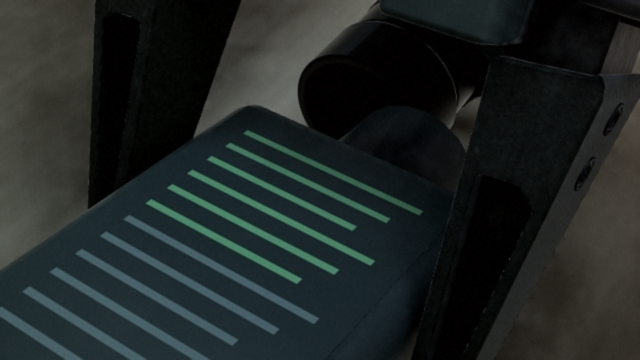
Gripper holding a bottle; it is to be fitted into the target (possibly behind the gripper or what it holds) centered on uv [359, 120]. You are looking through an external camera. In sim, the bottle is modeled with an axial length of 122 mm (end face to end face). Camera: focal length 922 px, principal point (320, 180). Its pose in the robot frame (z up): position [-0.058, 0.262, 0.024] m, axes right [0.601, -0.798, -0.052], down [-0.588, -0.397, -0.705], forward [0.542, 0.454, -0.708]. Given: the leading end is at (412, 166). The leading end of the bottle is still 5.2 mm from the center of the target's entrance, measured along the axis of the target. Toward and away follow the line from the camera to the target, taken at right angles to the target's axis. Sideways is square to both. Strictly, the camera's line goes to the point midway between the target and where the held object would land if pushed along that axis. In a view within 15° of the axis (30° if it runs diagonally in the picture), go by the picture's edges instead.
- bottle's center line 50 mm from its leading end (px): (284, 287)
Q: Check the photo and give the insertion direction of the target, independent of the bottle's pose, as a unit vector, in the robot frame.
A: [1.00, 0.07, 0.00]
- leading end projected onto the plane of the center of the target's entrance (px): (423, 152)
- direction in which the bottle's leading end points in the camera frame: [0.56, -0.47, 0.68]
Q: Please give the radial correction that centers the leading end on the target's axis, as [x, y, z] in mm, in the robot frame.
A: [-1.2, 17.3, 2.3]
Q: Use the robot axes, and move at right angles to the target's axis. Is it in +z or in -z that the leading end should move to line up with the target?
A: +z
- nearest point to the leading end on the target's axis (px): (347, 133)
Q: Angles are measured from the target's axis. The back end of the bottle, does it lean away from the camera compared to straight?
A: No
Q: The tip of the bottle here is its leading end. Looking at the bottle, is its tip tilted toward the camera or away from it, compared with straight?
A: away
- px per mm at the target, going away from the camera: 2.7
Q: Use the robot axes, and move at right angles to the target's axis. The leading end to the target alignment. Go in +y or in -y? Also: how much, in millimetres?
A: +y, 17.3 mm
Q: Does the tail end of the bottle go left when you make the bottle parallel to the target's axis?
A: no
